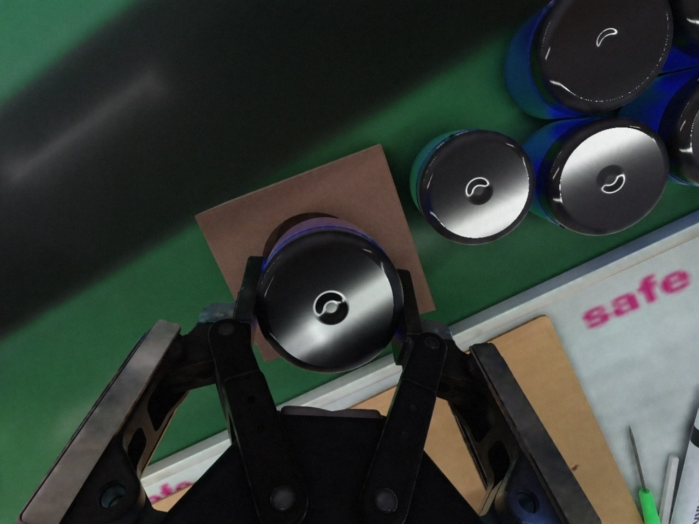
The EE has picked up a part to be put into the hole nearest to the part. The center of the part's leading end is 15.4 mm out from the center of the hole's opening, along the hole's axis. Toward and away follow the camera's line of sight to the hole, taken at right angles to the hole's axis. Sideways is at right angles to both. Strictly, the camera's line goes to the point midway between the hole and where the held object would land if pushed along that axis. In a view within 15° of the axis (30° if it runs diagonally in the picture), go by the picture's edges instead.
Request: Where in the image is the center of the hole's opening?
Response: (315, 266)
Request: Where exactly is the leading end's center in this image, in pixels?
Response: (325, 274)
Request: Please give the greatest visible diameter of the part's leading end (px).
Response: 116 px
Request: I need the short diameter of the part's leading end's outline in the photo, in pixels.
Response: 111 px
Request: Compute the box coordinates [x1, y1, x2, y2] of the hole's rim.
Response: [262, 212, 370, 316]
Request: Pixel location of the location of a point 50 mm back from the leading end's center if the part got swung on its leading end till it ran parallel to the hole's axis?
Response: (311, 316)
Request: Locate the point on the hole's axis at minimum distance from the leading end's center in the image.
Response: (311, 275)
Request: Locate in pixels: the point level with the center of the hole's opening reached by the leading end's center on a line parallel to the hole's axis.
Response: (328, 265)
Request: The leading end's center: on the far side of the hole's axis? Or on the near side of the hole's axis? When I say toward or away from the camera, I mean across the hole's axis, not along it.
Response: near side
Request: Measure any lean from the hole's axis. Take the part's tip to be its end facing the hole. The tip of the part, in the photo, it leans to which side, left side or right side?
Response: left
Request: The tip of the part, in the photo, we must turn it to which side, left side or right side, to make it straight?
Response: right
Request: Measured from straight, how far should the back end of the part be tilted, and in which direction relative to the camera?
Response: 8°, away from the camera
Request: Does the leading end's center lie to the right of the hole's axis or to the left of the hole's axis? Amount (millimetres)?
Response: right, 6.4 mm
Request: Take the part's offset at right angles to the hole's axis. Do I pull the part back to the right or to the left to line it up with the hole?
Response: left
